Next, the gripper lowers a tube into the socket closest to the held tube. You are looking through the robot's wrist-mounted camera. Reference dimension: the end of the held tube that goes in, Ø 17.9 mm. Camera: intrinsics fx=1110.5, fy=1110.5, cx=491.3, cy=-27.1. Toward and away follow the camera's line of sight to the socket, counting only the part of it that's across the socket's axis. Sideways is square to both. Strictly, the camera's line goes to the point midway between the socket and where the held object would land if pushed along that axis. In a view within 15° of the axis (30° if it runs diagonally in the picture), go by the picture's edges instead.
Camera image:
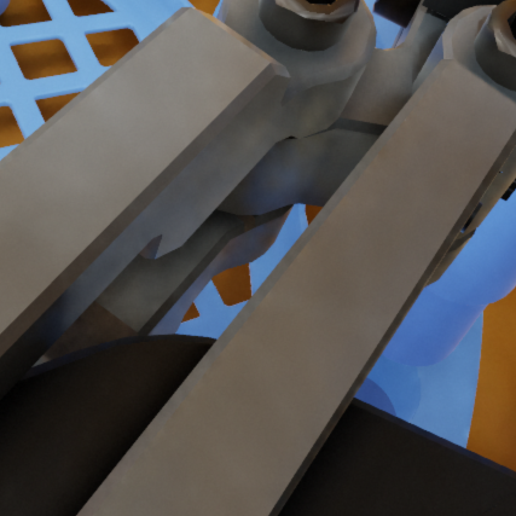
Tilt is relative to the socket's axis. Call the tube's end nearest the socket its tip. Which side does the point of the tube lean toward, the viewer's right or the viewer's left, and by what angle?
The viewer's left, 3°
